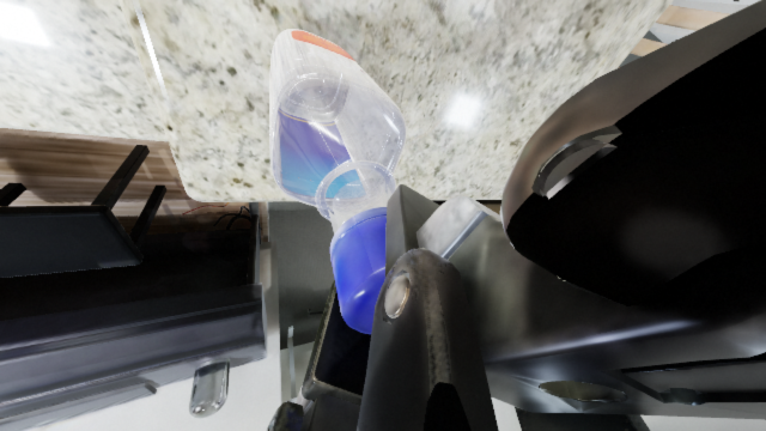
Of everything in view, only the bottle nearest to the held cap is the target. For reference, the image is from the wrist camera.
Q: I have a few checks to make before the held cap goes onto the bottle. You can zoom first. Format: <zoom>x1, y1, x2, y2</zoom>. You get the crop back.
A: <zoom>330, 170, 470, 310</zoom>
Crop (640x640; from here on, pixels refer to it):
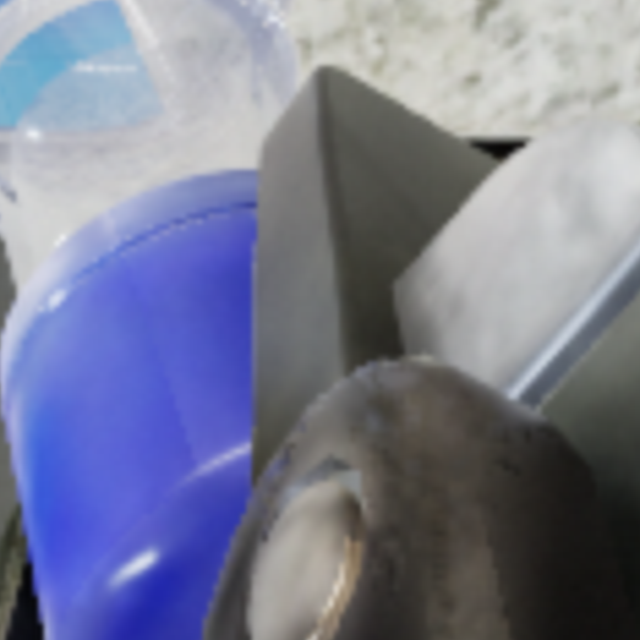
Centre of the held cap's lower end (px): (210, 341)
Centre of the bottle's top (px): (189, 282)
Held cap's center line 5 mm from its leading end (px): (229, 389)
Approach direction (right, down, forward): [-0.32, -0.70, 0.64]
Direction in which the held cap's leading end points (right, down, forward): [-0.29, -0.58, 0.76]
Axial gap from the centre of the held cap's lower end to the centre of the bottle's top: 5.4 mm
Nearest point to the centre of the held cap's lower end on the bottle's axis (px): (211, 337)
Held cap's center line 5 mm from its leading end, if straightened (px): (232, 396)
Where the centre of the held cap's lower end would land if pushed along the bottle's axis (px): (189, 285)
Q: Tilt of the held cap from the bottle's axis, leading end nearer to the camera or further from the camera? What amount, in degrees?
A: Further, 10 deg
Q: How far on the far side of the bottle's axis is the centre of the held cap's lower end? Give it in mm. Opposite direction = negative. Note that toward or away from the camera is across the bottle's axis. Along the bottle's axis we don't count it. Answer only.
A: 0.3
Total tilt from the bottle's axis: 10 deg
